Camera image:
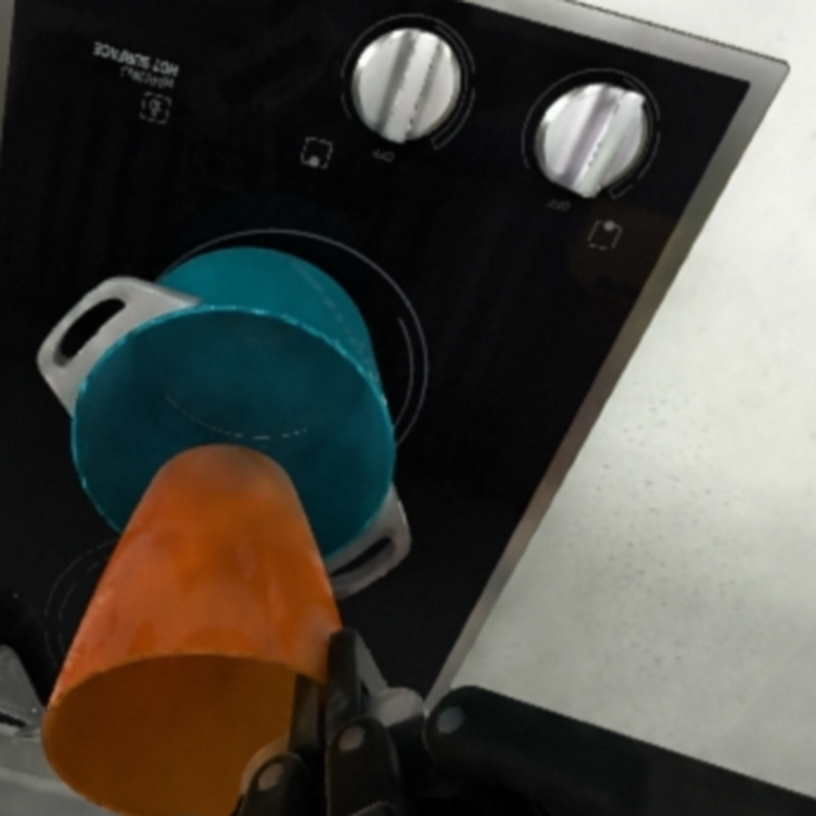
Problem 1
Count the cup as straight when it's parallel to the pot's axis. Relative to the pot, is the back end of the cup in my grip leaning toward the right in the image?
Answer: Yes
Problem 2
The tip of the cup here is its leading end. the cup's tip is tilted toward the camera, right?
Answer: yes
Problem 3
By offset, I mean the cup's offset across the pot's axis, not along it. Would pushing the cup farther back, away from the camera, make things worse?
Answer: Yes
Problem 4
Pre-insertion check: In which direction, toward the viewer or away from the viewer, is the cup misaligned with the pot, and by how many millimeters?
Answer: Away from the viewer, 13.8 mm
